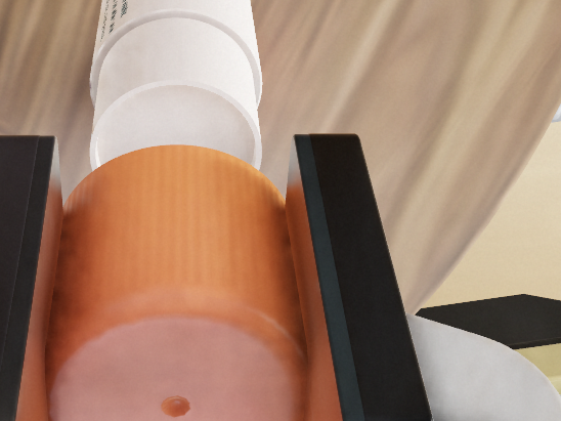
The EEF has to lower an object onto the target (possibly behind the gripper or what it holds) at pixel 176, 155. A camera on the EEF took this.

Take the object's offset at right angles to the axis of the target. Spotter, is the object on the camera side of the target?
Yes
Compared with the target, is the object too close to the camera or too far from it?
Too close
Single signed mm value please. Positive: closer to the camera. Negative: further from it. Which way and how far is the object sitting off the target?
4
